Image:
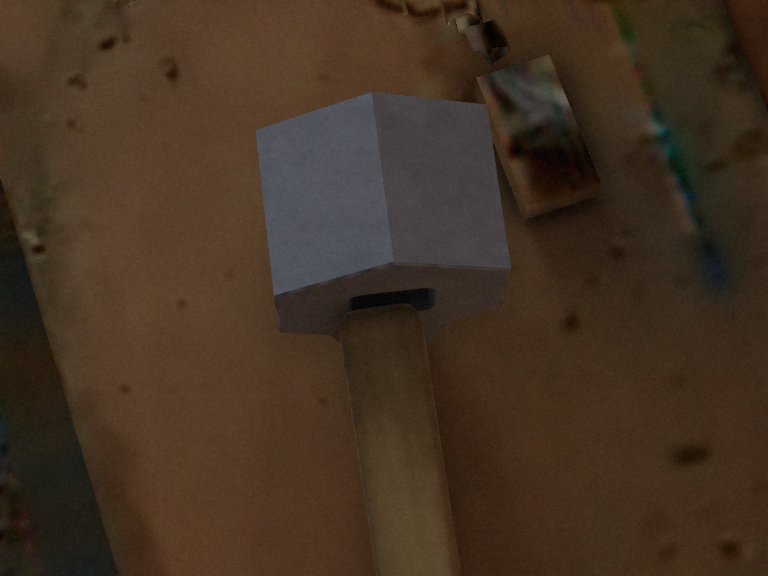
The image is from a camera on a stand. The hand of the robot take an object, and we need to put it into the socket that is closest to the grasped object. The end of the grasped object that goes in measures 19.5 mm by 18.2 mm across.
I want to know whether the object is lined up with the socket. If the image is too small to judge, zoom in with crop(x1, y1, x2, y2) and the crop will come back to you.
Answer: crop(190, 146, 620, 576)
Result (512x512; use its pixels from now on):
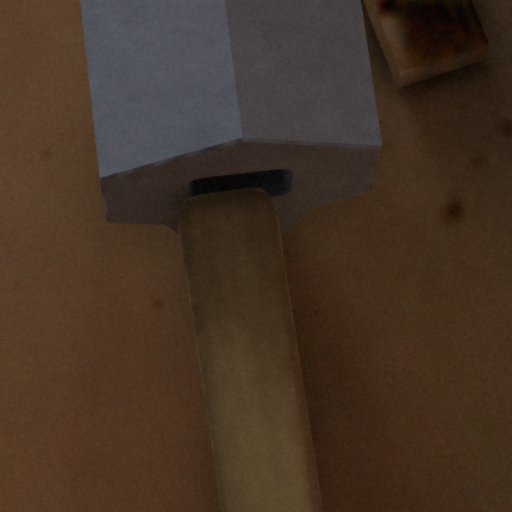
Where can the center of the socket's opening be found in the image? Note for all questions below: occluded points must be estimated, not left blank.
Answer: (240, 187)
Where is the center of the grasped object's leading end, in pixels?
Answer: (224, 205)
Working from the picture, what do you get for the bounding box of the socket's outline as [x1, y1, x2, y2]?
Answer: [188, 167, 294, 206]
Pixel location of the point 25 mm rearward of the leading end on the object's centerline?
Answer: (243, 322)
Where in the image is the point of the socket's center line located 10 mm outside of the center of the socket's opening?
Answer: (246, 235)
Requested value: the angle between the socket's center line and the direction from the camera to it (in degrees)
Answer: 74°
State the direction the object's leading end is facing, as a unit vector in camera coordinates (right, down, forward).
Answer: [-0.14, -0.91, 0.39]
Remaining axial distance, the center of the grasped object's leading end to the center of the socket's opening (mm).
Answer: 1.8 mm
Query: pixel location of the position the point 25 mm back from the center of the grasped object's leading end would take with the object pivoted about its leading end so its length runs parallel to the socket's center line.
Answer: (240, 327)
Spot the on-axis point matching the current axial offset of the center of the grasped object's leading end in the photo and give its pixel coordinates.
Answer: (241, 195)
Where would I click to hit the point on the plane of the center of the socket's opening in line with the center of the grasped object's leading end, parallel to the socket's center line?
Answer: (223, 197)
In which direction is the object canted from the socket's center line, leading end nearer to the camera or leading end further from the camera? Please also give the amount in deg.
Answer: Further, 7°
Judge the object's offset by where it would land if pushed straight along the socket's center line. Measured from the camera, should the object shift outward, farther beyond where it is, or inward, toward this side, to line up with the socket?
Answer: Inward
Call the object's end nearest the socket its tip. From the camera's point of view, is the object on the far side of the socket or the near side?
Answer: The far side
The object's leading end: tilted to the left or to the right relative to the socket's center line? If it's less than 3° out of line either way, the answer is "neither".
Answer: neither
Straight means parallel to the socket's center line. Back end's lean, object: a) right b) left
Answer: a
